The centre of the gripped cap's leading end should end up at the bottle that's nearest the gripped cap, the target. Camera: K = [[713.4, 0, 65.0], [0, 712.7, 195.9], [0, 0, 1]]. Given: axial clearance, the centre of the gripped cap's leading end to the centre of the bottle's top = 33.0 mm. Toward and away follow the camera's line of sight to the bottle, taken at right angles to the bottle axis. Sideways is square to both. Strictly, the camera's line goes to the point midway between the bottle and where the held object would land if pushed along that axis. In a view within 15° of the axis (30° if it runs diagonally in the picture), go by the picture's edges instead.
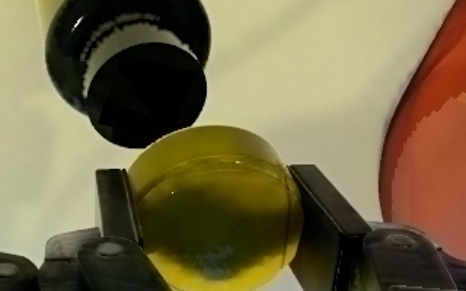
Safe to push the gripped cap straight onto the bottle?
No. Swing the gripped cap's back end 4° to the right, pivoting on its leading end. Shift the gripped cap 3.9 mm to the left and 9.6 mm toward the viewer. Then guide it straight on.

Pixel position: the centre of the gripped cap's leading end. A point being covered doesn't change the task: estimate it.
(202, 193)

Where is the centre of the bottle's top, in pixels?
(146, 98)

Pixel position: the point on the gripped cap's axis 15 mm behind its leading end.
(214, 237)

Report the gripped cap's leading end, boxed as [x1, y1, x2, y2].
[118, 124, 286, 253]

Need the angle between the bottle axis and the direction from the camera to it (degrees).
33°

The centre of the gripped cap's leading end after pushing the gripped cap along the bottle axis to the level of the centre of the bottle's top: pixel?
(171, 119)

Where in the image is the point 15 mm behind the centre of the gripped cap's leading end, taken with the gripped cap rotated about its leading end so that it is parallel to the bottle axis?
(219, 235)
